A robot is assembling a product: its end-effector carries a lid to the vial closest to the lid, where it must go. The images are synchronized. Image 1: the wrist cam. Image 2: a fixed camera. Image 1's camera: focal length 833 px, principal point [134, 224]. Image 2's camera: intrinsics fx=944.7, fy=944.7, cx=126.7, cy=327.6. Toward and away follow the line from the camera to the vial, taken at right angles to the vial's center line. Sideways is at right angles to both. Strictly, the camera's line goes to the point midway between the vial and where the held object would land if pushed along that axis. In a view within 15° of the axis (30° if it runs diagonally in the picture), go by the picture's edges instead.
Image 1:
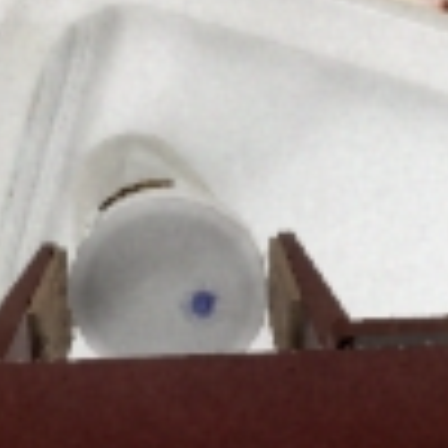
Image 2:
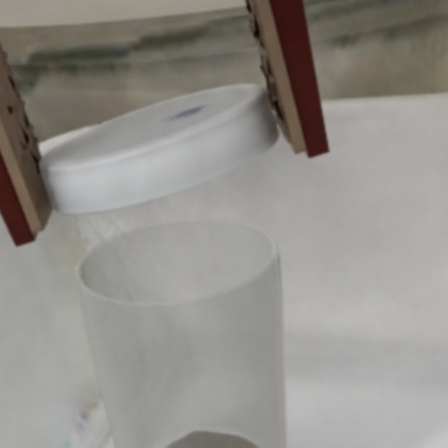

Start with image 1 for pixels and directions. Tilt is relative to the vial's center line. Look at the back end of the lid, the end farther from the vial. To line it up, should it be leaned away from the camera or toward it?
Away
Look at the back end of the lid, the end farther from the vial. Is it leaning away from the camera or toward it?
Toward it
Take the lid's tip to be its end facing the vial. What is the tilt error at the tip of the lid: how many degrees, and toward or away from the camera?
9° away from the camera
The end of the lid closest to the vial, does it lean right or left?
It leans right.
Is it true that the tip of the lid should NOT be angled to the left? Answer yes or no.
no
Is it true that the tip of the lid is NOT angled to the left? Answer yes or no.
yes
